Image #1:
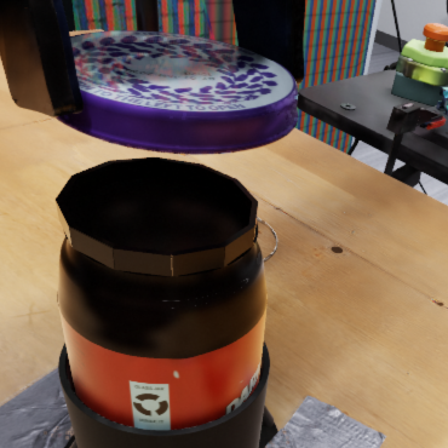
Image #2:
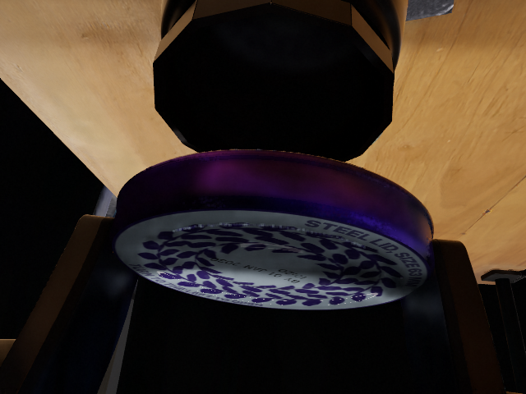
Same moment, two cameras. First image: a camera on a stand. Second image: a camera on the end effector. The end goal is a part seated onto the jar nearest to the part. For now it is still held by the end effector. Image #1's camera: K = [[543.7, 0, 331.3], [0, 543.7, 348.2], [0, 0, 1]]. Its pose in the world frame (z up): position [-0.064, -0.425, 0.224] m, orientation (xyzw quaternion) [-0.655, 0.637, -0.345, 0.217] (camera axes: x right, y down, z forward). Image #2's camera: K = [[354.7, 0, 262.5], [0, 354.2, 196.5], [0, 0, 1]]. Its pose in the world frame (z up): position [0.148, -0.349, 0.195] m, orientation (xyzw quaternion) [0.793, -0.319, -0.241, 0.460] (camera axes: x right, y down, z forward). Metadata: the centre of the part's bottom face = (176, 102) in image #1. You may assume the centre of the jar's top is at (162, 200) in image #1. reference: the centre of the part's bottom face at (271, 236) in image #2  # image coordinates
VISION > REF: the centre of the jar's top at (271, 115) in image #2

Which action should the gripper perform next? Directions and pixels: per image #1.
Shift the part 4.6 mm left and 2.4 mm away from the camera. Then slide it straight on.
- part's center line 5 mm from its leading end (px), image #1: (176, 83)
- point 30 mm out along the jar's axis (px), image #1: (159, 102)
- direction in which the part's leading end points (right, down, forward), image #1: [-0.16, 0.73, 0.66]
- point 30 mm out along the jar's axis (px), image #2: (260, 222)
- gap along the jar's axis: 31.2 mm
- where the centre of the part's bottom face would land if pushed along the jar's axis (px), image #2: (280, 127)
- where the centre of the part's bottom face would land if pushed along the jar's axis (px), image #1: (178, 205)

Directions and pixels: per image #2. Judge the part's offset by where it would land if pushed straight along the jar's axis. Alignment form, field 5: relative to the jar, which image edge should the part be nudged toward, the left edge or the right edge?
Left edge

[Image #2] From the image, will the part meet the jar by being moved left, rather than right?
Yes
